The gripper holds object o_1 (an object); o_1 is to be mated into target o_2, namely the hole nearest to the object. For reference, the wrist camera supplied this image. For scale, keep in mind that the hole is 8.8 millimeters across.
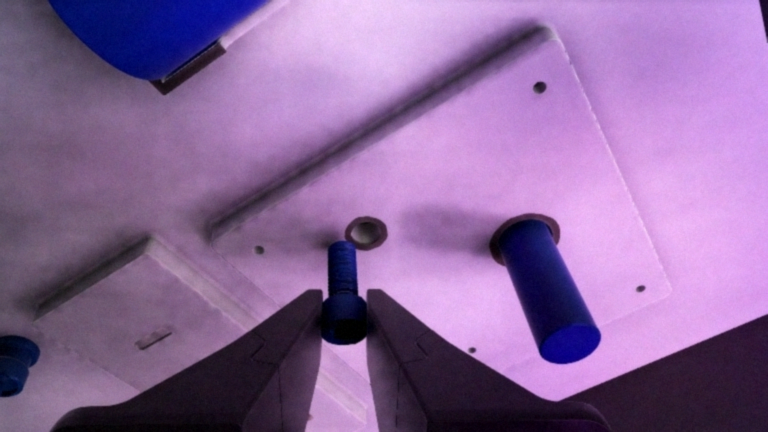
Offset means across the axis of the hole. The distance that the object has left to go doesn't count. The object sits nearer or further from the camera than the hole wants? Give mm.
Further, 2 mm.
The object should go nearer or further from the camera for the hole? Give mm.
Nearer, 2 mm.
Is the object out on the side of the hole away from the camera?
Yes
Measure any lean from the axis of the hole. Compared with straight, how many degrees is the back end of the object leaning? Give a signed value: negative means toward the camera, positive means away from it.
+8°
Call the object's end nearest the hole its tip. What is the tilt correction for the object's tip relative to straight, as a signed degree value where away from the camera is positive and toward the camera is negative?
+8°
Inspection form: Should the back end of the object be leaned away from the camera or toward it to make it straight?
The back end should be leaned 8° toward the camera.
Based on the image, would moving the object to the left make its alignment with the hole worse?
Yes
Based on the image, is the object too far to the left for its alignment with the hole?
Yes
